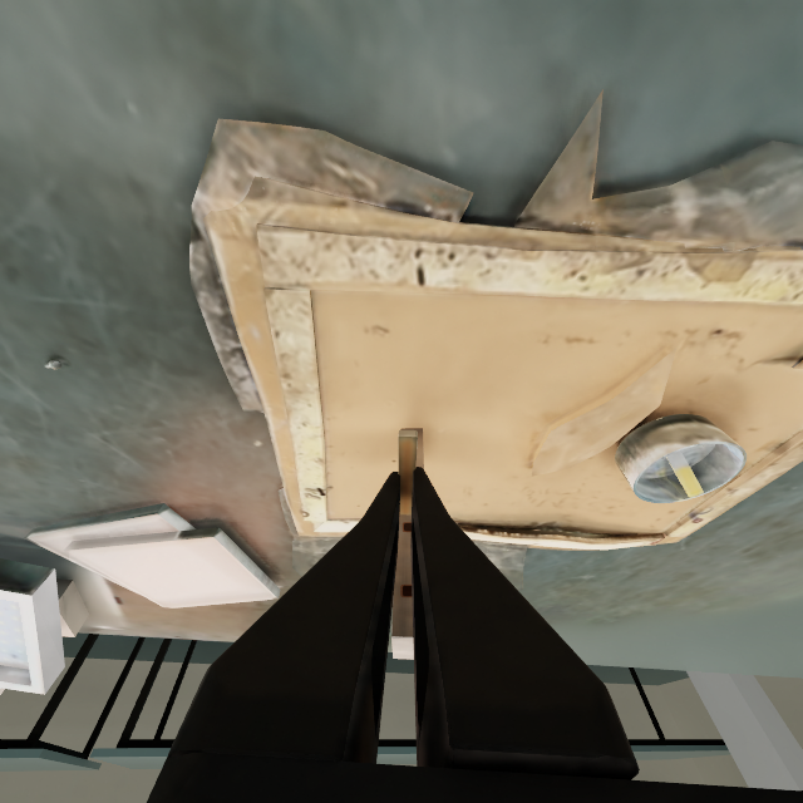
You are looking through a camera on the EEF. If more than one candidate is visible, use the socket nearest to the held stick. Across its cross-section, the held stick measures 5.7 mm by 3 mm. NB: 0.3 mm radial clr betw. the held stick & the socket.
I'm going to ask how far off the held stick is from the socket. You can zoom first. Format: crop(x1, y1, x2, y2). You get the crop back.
crop(330, 450, 460, 580)
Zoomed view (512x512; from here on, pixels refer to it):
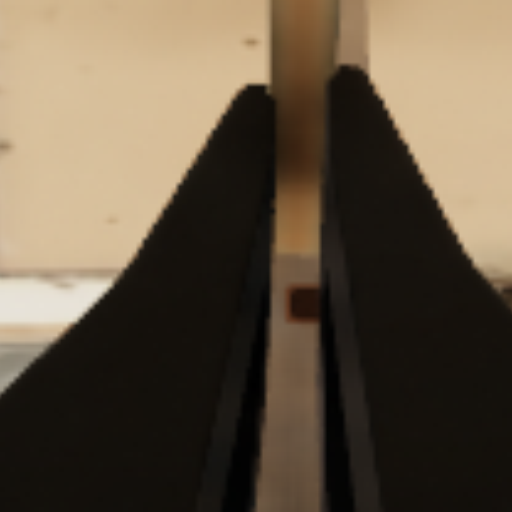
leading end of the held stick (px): [296, 243]
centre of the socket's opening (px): [319, 304]
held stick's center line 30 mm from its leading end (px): [303, 47]
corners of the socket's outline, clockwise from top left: [291, 287], [348, 289], [348, 321], [290, 319]
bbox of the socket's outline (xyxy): [290, 287, 348, 321]
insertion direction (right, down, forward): [0.00, 0.76, 0.65]
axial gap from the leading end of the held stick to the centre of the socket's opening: 20 mm
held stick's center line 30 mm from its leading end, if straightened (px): [299, 41]
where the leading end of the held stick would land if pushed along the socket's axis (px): [295, 344]
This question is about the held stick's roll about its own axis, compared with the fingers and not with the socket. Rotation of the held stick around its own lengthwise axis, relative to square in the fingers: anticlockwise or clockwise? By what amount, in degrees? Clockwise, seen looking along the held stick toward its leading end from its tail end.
anticlockwise, 1°
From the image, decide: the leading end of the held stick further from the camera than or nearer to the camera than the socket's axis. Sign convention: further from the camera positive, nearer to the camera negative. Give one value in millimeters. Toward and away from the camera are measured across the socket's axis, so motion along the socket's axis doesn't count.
-5
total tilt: 1°
